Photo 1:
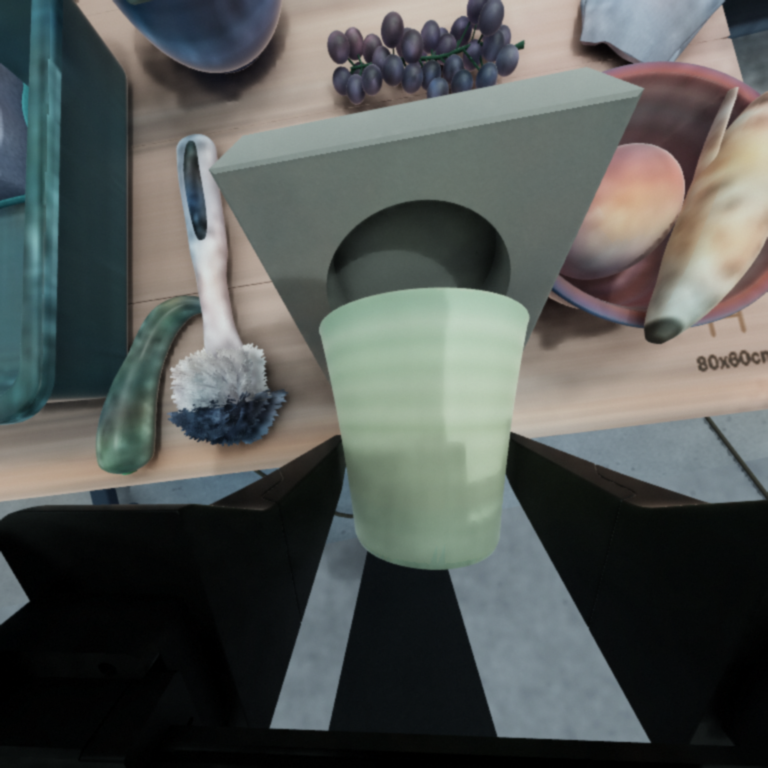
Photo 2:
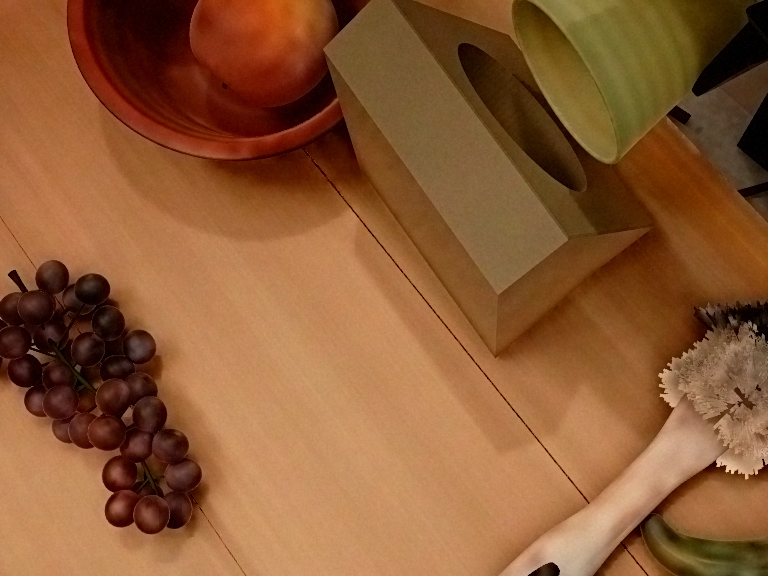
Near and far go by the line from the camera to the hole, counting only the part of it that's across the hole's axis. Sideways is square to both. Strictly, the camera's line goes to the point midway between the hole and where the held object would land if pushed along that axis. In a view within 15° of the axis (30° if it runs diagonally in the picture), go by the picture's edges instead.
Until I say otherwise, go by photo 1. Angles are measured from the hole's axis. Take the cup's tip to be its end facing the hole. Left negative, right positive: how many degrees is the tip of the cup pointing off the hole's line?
3.4°

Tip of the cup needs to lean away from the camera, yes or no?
Yes
